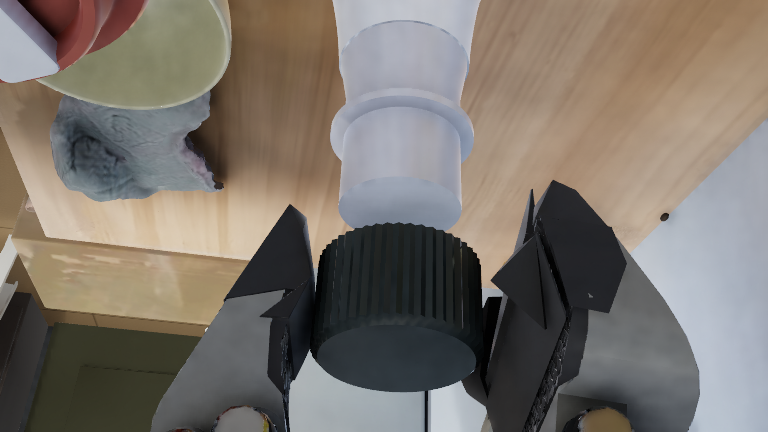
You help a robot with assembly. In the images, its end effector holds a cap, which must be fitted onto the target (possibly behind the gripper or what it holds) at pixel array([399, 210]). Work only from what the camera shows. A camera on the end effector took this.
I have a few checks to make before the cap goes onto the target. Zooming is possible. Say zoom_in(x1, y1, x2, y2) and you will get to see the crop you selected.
zoom_in(260, 90, 590, 420)
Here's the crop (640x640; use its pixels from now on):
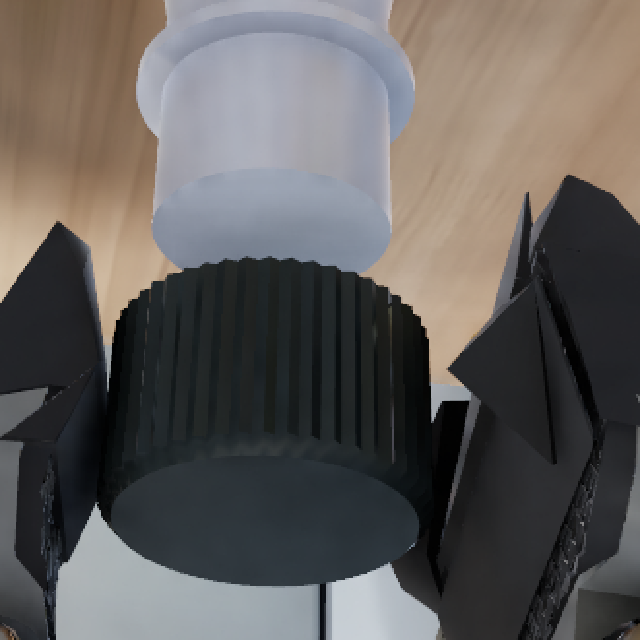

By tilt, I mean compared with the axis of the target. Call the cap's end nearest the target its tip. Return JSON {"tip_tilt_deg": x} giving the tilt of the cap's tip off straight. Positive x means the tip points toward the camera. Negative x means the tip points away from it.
{"tip_tilt_deg": -4}

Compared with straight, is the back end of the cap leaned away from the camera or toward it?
Toward the camera

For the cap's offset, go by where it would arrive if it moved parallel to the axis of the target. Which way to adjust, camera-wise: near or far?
Far.

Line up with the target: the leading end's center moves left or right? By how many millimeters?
Left, 0.3 mm

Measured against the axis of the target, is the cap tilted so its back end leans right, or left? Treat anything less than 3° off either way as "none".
none

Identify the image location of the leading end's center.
[270, 346]

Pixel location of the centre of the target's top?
[271, 234]

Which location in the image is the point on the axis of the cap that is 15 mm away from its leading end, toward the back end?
[265, 482]

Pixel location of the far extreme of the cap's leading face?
[268, 421]

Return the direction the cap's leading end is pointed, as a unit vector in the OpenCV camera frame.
[0.04, -0.81, 0.58]

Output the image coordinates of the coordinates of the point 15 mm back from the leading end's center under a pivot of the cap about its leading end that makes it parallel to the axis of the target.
[266, 487]

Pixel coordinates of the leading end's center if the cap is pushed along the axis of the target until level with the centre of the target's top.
[274, 209]

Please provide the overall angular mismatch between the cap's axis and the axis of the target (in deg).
5°

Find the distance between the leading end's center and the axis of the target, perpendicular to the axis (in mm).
5.1 mm
